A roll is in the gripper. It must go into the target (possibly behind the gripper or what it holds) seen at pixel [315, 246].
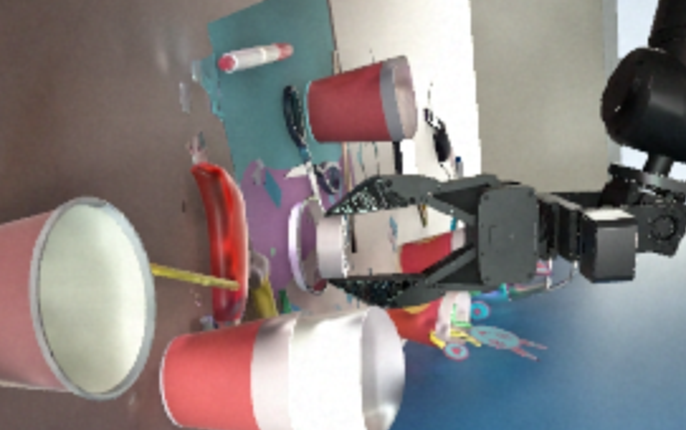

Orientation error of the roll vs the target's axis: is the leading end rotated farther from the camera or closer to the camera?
Closer
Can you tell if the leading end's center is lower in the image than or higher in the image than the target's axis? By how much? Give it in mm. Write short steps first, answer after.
Leading end at [320, 248], target at [315, 246]
Gap along the axis ≈ 5.6 mm
Pushed straight in, it lands at [314, 248]
Its miss has a component of 2.1 px down in the image
Scale that way ≈ 1.16 px/mm
Offset = 2.1 / 1.16 = 1.8 mm
So: 1.8 mm lower
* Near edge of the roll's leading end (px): [316, 248]
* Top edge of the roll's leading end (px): [319, 217]
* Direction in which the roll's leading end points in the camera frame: [-0.97, 0.02, 0.25]
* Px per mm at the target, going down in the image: 1.2
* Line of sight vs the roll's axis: 83°
